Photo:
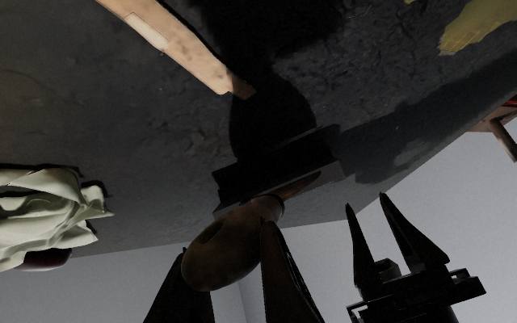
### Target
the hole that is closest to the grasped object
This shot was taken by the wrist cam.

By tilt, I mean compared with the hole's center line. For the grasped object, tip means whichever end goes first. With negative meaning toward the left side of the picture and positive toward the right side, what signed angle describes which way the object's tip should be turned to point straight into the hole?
-5°
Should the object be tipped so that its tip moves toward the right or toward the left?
Its tip should move toward the left.
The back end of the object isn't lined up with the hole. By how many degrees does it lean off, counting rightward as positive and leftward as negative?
-5°
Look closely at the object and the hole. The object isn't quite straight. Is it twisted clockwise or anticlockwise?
anticlockwise
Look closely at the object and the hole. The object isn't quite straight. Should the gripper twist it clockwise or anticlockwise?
clockwise
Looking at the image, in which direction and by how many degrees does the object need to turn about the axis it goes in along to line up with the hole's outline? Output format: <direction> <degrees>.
clockwise 2
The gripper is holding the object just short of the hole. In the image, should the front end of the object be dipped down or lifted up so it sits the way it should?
up
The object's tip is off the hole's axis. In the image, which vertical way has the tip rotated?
Down
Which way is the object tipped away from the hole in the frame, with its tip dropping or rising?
dropping
